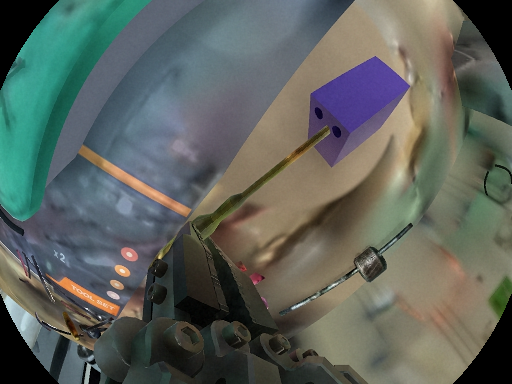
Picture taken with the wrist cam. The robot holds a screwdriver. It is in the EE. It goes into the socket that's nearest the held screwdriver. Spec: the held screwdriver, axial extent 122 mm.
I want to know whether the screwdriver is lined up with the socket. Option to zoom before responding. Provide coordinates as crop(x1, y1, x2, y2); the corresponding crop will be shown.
crop(260, 70, 360, 170)
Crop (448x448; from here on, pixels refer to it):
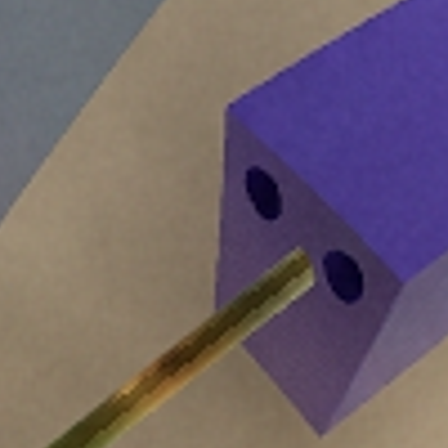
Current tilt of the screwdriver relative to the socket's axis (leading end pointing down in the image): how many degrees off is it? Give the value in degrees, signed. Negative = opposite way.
-1.4
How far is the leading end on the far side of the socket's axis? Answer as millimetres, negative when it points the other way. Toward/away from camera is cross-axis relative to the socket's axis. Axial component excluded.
-2
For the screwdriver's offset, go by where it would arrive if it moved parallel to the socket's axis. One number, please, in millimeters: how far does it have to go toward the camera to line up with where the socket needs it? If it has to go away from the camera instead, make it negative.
-2 mm
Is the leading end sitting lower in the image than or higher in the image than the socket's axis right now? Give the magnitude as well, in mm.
Higher, 3 mm
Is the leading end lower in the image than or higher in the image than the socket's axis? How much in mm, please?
Higher, 3 mm
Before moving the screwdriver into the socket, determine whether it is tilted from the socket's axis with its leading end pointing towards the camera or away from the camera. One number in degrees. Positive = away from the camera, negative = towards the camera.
-6.7
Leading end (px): (306, 265)
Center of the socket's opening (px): (343, 276)
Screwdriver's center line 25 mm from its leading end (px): (102, 423)
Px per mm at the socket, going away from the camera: 4.2
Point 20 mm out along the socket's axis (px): (187, 392)
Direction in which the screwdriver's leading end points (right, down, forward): [0.77, -0.60, -0.20]
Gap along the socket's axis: 3 mm
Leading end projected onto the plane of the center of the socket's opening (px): (330, 247)
